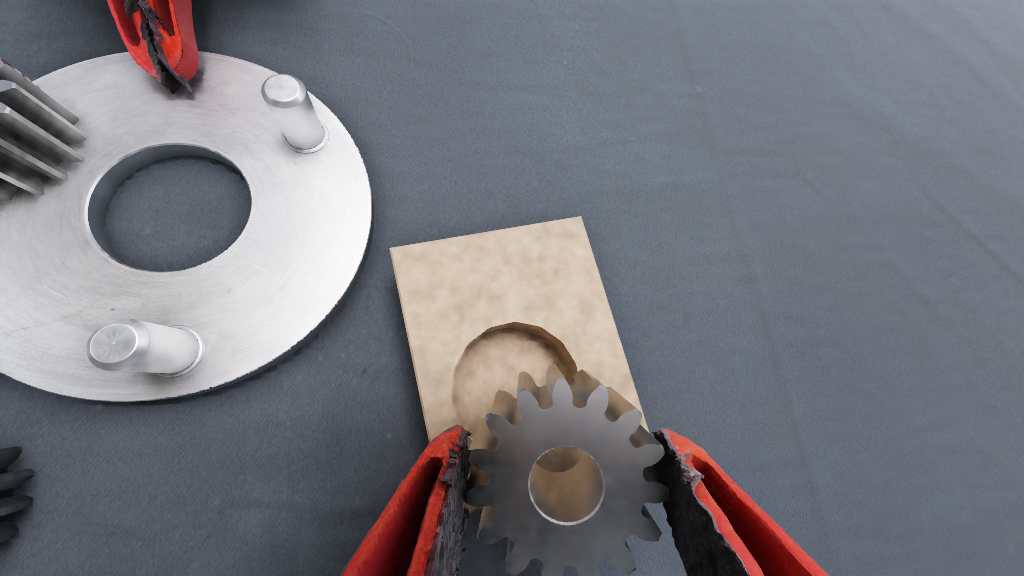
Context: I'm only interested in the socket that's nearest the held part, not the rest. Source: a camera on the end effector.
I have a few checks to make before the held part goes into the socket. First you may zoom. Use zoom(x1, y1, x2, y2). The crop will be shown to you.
zoom(310, 136, 750, 576)
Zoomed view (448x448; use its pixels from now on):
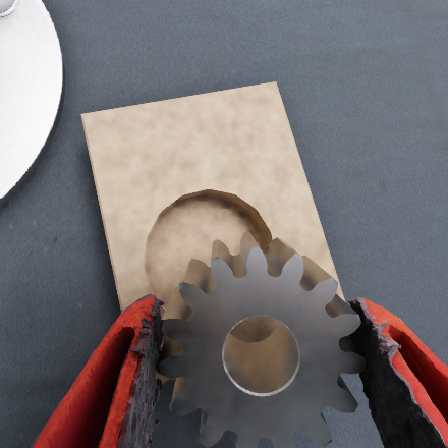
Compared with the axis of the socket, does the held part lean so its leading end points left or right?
Right
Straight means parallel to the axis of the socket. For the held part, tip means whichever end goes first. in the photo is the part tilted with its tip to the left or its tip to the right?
right
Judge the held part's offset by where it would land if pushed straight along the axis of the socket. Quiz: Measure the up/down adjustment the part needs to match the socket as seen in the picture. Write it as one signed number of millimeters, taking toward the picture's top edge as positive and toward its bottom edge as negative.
+14 mm
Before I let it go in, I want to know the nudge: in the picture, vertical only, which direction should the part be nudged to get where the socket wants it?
Up
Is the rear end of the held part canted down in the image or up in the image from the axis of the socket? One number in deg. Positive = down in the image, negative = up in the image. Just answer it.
9.9
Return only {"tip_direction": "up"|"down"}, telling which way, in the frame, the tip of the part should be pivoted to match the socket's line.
{"tip_direction": "down"}
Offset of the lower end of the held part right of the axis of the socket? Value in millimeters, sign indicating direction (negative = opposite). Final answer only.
6
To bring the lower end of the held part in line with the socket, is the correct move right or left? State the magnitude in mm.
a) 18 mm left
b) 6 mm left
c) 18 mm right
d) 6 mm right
b
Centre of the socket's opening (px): [212, 256]
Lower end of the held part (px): [250, 312]
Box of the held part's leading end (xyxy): [172, 232, 331, 395]
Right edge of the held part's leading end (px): [331, 316]
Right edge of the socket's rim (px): [275, 256]
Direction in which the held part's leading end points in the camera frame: [0.03, 0.08, 1.00]
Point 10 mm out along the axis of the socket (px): [219, 256]
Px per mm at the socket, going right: 3.0
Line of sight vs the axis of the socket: 13.0°
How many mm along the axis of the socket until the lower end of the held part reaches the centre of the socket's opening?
Hard to tell when looking along the axis: roughly 17 to 31 mm. A side view would settle it.
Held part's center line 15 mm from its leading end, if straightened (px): [271, 322]
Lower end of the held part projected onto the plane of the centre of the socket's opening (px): [230, 303]
